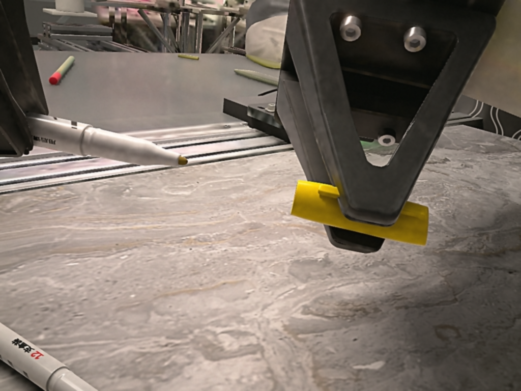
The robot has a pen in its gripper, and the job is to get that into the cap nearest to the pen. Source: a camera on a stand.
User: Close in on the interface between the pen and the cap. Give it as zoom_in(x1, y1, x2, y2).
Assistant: zoom_in(40, 50, 350, 360)
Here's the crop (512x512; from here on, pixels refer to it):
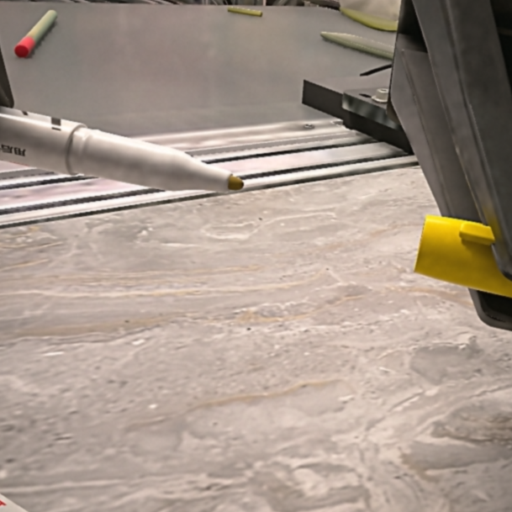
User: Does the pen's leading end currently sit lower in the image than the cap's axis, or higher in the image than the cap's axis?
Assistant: Higher
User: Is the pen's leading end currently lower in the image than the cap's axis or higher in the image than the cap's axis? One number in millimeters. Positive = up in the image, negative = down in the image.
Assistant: 3.5
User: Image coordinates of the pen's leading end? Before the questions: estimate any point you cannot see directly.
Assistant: (243, 185)
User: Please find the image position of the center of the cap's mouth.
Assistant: (419, 243)
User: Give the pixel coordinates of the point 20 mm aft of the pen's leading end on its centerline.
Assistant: (141, 163)
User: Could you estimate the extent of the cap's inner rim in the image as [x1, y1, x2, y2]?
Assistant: [414, 218, 425, 269]
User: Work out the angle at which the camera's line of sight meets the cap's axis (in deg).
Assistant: 89°
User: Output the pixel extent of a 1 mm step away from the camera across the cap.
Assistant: 0.1
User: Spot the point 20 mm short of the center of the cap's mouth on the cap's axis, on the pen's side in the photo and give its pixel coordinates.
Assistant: (313, 220)
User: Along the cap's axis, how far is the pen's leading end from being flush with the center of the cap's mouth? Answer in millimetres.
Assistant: 34.0 mm
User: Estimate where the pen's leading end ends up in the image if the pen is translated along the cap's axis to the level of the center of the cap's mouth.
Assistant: (424, 224)
